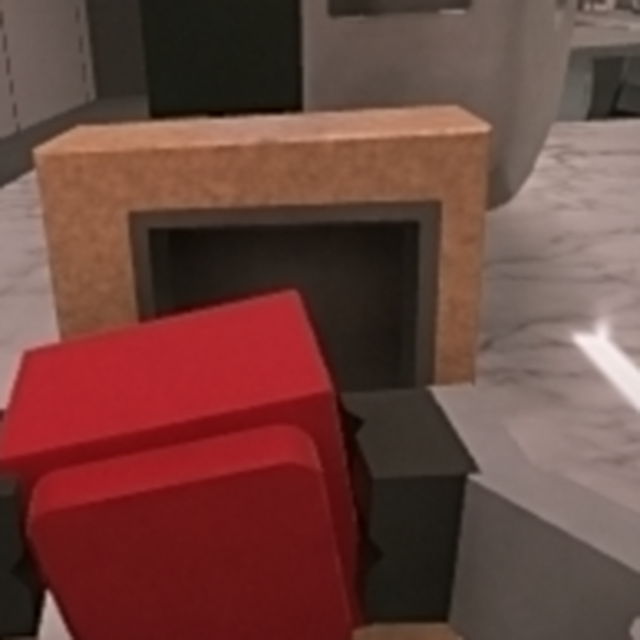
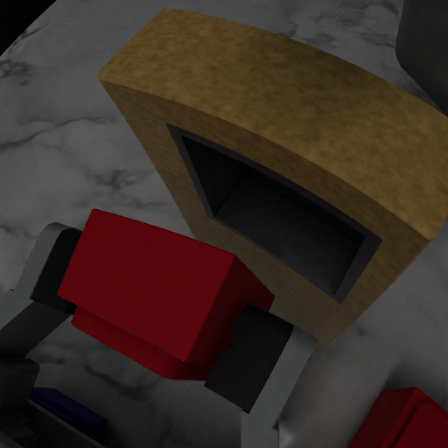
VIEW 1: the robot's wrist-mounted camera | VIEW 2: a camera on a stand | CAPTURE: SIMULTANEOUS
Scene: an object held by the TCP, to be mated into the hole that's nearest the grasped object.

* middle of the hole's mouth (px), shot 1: (283, 347)
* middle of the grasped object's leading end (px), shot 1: (189, 428)
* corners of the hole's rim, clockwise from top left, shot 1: (146, 228), (420, 219), (412, 460), (167, 455)
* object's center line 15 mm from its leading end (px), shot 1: (194, 519)
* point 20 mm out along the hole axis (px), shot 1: (279, 425)
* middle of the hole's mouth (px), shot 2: (271, 221)
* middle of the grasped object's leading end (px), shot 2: (192, 251)
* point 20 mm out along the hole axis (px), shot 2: (213, 301)
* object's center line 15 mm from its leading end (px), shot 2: (163, 315)
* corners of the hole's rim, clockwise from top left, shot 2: (180, 134), (365, 236), (333, 295), (213, 217)
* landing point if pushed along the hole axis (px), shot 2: (227, 205)
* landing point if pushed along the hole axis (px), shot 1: (202, 379)
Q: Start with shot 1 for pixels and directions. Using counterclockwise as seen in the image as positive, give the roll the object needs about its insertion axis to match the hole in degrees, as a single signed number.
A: -9
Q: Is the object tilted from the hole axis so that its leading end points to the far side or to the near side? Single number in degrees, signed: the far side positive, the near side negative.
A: -6
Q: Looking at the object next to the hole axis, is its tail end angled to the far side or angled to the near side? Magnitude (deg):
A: far side, 6°
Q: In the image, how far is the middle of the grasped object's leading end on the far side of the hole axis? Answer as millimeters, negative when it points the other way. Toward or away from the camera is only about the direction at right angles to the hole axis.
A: +6.8
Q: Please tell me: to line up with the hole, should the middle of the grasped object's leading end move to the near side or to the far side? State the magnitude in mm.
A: near side, 6.8 mm
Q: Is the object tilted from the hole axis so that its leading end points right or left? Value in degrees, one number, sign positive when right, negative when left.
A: -11
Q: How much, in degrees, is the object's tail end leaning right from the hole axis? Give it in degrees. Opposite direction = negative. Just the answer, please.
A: +11
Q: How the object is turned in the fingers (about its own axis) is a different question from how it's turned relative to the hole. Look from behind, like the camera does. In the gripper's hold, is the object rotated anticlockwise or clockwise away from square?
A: It's rotated anticlockwise by 11 degrees.
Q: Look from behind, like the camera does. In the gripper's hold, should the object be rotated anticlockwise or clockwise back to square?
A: It should be rotated clockwise by 11 degrees.
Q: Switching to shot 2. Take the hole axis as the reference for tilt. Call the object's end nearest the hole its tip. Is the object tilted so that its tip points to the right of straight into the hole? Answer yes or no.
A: no
